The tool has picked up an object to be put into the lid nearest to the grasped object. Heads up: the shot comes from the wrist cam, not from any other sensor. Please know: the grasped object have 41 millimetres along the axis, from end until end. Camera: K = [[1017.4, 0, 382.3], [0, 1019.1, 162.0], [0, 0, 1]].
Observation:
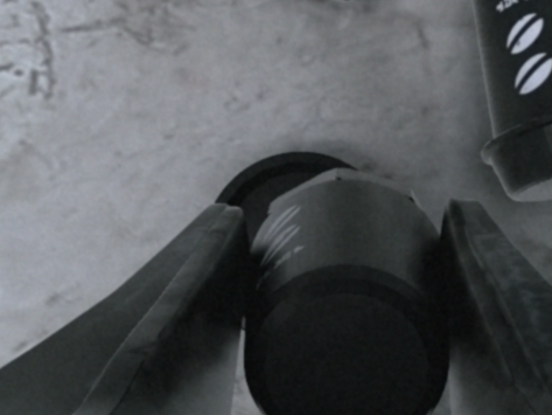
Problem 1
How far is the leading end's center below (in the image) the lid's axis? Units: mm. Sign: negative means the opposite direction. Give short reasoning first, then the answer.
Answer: Leading end at [348, 258], lid at [300, 249]
Gap along the axis ≈ 25.1 mm
Pushed straight in, it lands at [348, 255]
Its miss has a component of 6.2 px down in the image
Scale that way ≈ 5.42 px/mm
Offset = 6.2 / 5.42 = 1.1 mm
Answer: 1.1
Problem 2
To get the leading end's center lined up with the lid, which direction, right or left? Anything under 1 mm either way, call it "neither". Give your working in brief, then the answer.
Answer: Leading end at [348, 258], lid at [300, 249]
Gap along the axis ≈ 25.1 mm
Pushed straight in, it lands at [348, 255]
Its miss has a component of 47.5 px right
Scale that way ≈ 5.4 px/mm
Offset = 47.5 / 5.4 = 8.8 mm
Answer: left
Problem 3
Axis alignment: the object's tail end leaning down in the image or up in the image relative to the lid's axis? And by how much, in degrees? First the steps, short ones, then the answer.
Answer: Leading end at [348, 258]
30 mm back along its center line: [347, 333]
If it were straight, that would be at [349, 262]
The difference has a component of 71.4 px down in the image
At about 7.64 px/mm, that's 71.4 / 7.64 = 9.3 mm
Its tail end leans asin(9.3 / 30) = 18° that way, so its leading end points up in the image
Answer: down, 18°
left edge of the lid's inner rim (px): [212, 249]
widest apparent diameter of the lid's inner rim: 176 px
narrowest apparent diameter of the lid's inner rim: 171 px
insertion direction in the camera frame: [-0.04, 0.07, 1.00]
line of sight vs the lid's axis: 3°
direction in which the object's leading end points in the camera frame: [-0.03, -0.24, 0.97]
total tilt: 18°
